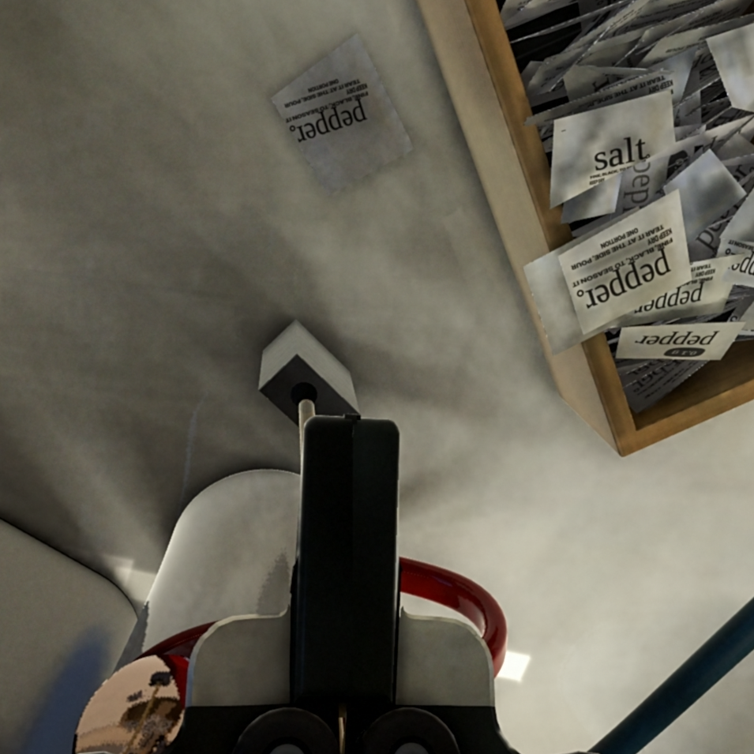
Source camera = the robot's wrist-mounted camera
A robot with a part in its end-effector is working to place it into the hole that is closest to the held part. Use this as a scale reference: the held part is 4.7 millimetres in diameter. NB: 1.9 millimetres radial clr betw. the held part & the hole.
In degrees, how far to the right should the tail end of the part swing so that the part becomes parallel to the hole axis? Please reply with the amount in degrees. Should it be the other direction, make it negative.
0
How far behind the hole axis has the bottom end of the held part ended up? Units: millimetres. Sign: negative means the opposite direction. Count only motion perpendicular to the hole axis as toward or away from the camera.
1.9
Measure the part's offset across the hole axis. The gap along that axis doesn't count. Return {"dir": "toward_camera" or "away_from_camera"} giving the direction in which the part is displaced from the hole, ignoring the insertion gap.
{"dir": "away_from_camera"}
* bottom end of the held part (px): (306, 405)
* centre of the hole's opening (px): (303, 394)
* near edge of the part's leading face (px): (305, 398)
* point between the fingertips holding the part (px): (352, 444)
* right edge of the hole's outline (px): (317, 394)
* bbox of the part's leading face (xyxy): [298, 398, 313, 412]
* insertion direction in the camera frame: [-0.14, -0.32, 0.94]
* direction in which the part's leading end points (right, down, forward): [-0.14, -0.33, 0.94]
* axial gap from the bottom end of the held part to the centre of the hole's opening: 5.1 mm
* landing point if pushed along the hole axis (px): (306, 400)
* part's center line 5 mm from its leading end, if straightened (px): (306, 410)
